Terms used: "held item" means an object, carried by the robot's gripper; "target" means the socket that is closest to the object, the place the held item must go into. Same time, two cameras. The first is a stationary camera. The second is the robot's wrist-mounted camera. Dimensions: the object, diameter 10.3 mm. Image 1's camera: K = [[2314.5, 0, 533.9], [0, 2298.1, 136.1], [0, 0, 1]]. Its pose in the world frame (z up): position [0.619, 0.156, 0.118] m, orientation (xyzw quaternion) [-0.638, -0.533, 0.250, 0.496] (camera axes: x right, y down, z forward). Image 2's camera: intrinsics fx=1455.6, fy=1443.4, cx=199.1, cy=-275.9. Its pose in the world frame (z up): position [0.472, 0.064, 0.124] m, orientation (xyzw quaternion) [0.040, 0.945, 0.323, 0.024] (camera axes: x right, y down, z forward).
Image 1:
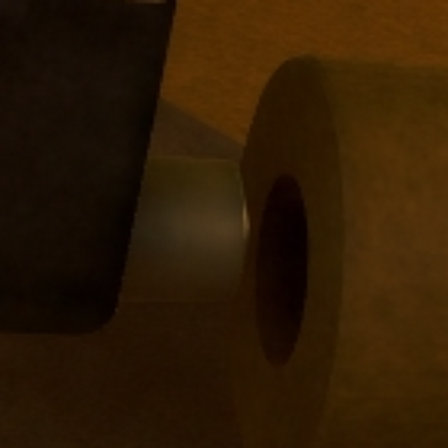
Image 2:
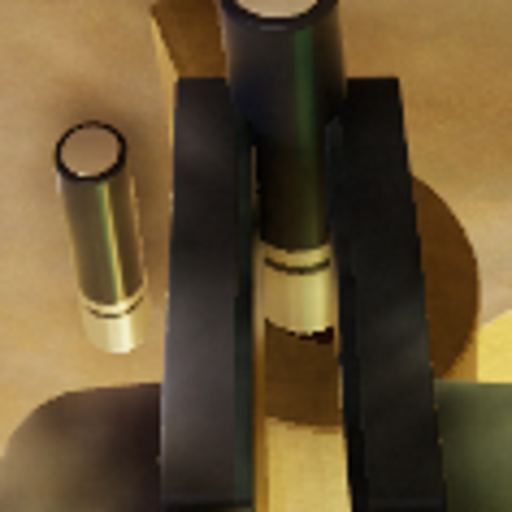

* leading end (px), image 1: [243, 231]

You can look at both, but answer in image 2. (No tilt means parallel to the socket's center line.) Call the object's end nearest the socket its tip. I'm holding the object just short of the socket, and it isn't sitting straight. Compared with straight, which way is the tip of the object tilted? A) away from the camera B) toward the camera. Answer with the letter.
B
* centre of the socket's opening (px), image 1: [280, 269]
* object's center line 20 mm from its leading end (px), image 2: [294, 166]
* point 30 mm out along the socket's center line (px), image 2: [309, 92]
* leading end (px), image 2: [304, 292]
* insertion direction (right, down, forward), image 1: [0.93, 0.06, 0.37]
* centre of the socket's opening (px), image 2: [322, 276]
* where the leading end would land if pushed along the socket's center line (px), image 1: [295, 233]
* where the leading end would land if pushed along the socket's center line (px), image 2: [306, 312]

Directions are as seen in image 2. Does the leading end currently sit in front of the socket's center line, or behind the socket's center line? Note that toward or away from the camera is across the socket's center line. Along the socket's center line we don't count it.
in front

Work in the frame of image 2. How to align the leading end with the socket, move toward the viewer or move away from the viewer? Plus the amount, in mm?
away, 4 mm
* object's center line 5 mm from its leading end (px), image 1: [174, 229]
